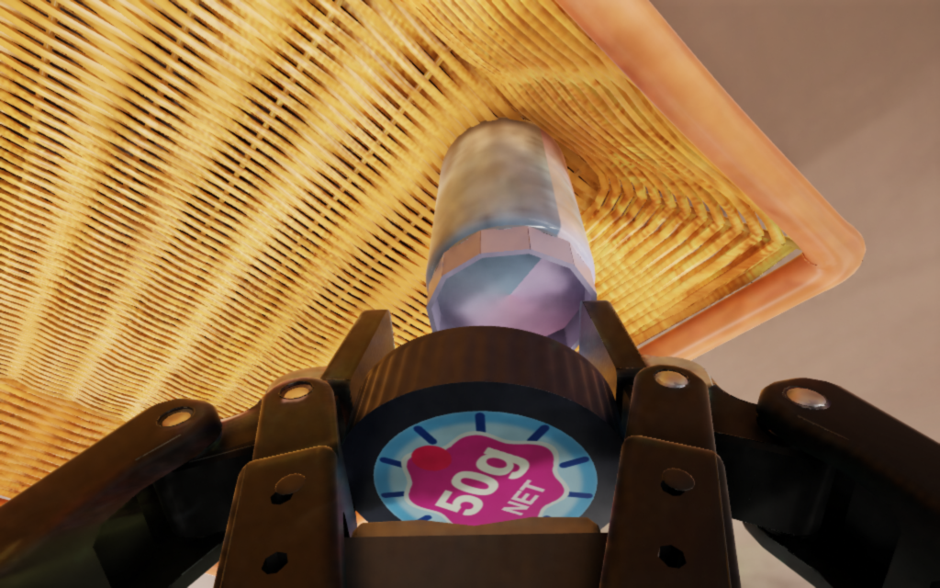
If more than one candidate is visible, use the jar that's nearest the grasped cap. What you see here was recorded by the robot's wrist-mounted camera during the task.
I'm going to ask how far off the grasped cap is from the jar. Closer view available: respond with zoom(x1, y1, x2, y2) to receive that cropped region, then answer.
zoom(260, 130, 700, 570)
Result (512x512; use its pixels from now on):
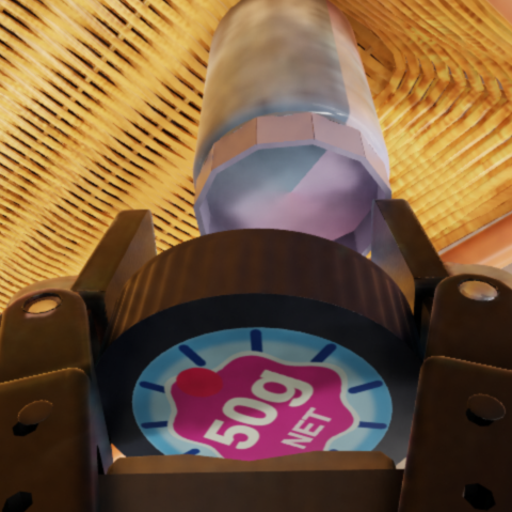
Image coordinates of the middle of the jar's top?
(292, 218)
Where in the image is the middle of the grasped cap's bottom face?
(261, 344)
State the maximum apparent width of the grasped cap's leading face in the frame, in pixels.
303
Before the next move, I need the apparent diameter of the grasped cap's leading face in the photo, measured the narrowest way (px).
205
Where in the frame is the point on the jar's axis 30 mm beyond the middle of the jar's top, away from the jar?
(298, 331)
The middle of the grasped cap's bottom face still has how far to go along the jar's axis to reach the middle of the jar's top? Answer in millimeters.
36.8 mm
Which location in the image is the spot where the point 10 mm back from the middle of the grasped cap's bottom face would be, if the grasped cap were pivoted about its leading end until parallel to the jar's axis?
(260, 400)
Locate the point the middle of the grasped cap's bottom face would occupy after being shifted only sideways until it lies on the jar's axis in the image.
(300, 364)
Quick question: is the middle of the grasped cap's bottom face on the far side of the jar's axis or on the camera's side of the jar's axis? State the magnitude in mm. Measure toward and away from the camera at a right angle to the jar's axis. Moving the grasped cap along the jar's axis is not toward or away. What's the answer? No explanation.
6.4 mm to the camera's side
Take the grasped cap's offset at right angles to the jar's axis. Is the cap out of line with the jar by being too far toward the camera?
Yes
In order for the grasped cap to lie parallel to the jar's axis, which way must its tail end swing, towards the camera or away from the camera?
away
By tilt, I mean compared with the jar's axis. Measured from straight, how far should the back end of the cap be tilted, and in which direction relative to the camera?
8°, away from the camera
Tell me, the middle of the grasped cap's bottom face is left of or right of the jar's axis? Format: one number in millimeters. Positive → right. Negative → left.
-6.8
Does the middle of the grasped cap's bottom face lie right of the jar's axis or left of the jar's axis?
left
